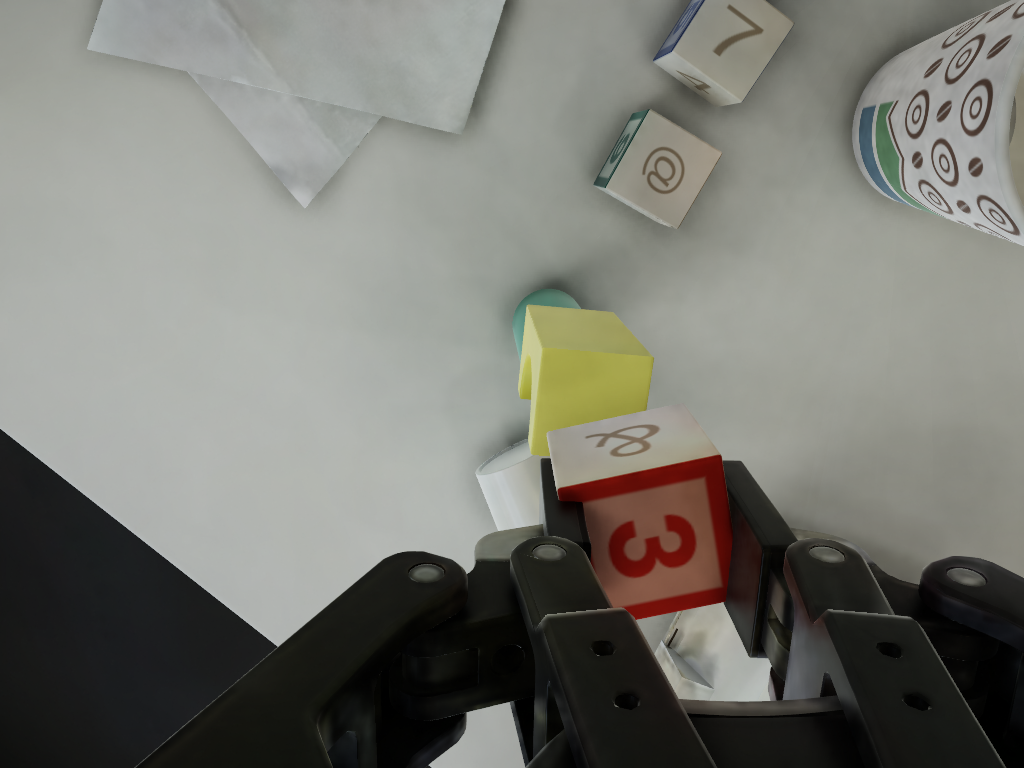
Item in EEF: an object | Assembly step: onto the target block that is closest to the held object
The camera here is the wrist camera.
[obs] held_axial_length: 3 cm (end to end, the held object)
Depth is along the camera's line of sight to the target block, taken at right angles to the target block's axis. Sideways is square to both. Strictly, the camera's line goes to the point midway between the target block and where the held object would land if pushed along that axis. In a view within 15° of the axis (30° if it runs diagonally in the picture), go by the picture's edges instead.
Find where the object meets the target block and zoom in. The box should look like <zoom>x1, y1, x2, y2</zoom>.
<zoom>440, 210, 810, 580</zoom>
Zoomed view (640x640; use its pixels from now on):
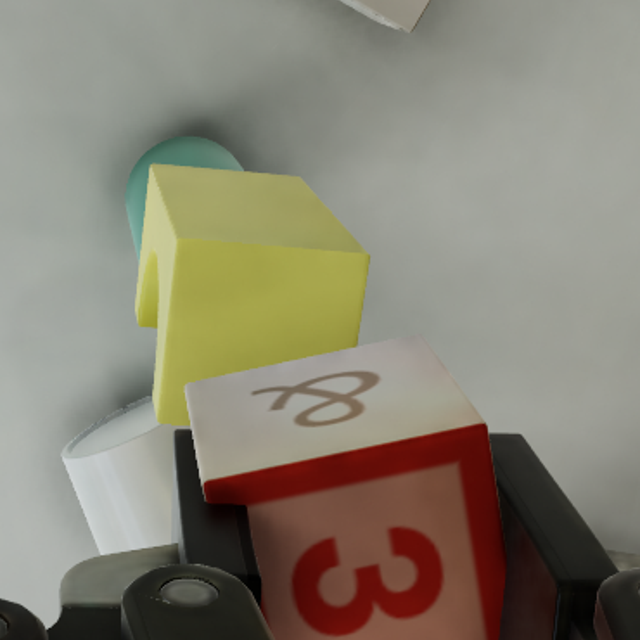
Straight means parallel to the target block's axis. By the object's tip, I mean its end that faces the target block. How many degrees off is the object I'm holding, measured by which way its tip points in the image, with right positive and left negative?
2°
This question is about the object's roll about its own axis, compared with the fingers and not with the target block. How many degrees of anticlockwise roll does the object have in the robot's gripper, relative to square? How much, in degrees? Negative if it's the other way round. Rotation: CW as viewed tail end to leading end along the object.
13
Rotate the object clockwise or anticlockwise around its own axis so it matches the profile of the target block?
Clockwise
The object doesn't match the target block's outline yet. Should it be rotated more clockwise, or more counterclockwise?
It should be rotated more clockwise.
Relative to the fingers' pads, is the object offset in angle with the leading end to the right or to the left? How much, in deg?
0°
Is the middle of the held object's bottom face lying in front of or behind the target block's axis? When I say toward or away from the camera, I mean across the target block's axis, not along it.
Behind
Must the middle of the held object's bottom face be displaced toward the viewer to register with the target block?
Yes
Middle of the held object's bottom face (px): (323,466)
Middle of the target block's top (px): (262,339)
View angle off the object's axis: 25°
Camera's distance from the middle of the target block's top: 21.0 cm
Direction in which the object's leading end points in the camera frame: [-0.02, -0.29, 0.96]
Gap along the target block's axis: 33 mm
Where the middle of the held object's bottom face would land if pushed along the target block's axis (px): (282,381)
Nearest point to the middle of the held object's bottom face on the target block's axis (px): (299,418)
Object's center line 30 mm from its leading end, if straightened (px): (375,575)
